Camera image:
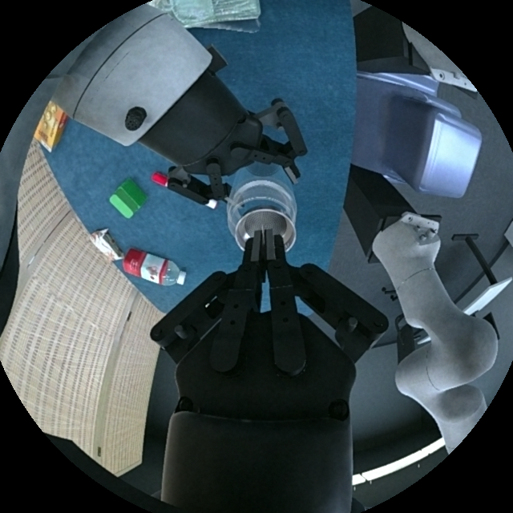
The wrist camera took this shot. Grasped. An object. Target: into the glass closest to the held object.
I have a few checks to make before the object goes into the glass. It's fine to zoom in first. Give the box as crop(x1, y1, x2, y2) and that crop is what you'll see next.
crop(180, 150, 320, 290)
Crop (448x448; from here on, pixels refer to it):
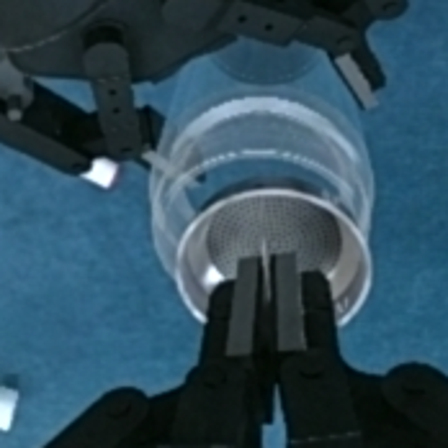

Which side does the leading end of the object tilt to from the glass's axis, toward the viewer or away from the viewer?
Away

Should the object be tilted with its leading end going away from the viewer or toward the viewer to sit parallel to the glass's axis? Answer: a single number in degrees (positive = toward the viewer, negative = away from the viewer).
+6

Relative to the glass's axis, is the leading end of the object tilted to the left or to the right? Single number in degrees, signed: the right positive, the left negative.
+1

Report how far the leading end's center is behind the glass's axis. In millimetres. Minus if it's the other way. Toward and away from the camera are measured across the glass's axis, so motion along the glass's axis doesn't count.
-2.3

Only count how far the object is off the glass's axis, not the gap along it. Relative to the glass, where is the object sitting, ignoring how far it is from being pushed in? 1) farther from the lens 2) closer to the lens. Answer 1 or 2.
2
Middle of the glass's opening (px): (260, 241)
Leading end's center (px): (274, 244)
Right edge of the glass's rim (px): (357, 243)
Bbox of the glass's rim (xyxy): [163, 160, 357, 307]
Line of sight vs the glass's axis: 40°
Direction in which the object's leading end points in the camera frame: [0.05, -0.68, 0.73]
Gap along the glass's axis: 4.1 mm
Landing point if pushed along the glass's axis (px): (274, 235)
